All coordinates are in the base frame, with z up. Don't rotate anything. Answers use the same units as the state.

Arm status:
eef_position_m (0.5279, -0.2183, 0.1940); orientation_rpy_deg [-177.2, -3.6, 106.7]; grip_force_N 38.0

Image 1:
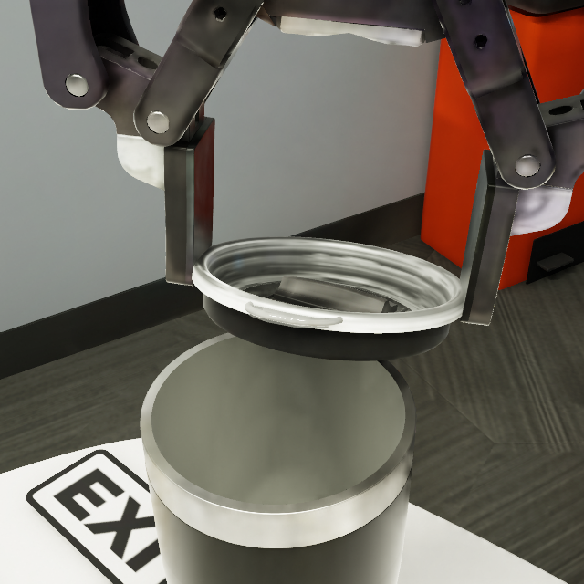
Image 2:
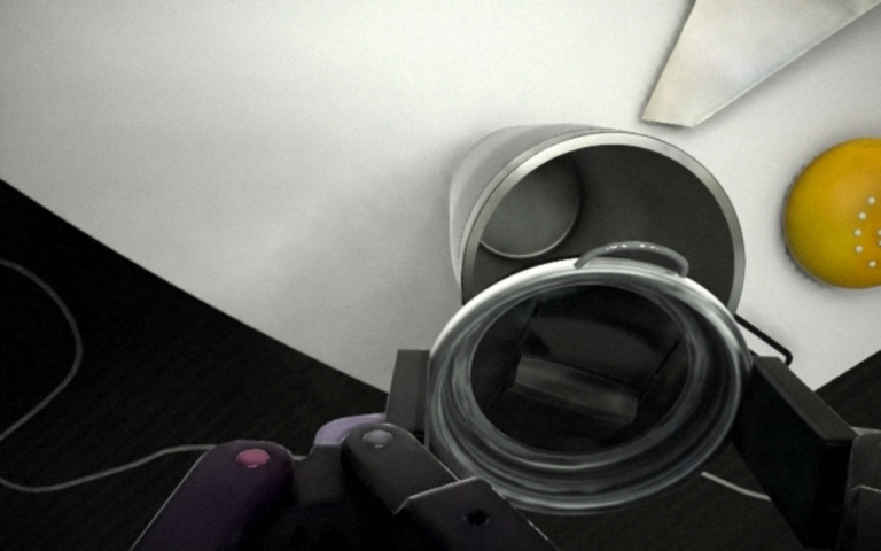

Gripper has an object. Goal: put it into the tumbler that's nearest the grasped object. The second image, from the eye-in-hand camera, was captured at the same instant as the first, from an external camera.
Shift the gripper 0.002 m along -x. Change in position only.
(-0.0020, 0.0000, 0.0000)
